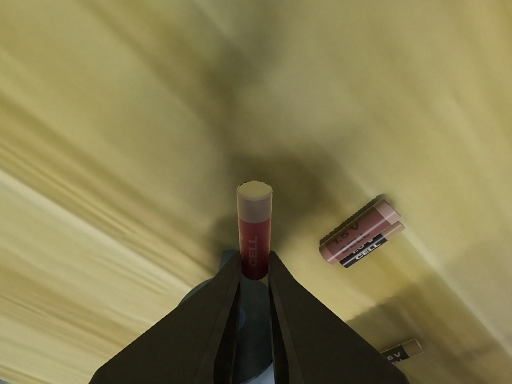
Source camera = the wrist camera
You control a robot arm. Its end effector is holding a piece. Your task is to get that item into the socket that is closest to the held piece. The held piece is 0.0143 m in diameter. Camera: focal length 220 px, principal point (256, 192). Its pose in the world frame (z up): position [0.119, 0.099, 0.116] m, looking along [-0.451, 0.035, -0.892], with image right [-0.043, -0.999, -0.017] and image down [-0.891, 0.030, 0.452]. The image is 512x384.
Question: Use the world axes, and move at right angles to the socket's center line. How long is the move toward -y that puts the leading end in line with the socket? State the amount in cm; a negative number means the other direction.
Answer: -1.3

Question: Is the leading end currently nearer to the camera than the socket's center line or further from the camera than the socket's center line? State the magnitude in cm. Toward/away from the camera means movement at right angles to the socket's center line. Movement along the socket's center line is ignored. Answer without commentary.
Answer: Further, 1.6 cm

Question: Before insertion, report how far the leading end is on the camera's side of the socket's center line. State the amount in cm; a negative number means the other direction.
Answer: -1.6

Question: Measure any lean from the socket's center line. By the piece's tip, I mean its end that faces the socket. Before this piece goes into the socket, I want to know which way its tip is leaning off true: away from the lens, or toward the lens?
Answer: Away from the lens

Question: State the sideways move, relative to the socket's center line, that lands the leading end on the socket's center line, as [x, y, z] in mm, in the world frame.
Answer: [0.5, 12.8, 17.2]

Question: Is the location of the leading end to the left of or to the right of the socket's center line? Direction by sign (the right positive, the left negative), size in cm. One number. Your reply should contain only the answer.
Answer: 1.5

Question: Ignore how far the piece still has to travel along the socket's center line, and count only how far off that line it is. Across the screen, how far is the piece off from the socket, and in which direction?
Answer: 15 mm to the right

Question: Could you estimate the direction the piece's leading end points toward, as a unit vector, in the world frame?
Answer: [-0.99, 0.04, -0.11]

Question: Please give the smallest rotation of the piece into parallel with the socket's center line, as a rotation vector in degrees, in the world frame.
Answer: [0, 6, 0]

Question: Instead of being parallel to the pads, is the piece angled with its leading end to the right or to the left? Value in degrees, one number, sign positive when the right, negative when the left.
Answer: 0

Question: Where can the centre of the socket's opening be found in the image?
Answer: (227, 317)

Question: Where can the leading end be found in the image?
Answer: (254, 270)

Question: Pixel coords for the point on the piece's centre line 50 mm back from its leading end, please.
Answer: (254, 189)

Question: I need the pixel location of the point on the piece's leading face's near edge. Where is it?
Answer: (256, 282)

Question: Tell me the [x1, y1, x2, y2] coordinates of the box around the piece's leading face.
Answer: [241, 259, 268, 282]

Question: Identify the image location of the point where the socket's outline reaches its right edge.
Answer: (245, 316)

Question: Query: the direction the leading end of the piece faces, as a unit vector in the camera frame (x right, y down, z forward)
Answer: [0.00, 0.84, 0.54]

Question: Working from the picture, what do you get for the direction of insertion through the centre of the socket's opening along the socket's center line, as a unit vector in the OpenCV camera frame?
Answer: [0.00, 0.89, 0.45]

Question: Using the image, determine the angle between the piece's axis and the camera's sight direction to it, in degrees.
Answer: 37 degrees

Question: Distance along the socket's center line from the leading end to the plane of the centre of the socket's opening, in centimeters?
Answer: 1.3 cm

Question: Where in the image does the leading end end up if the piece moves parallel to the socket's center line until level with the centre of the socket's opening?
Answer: (255, 288)
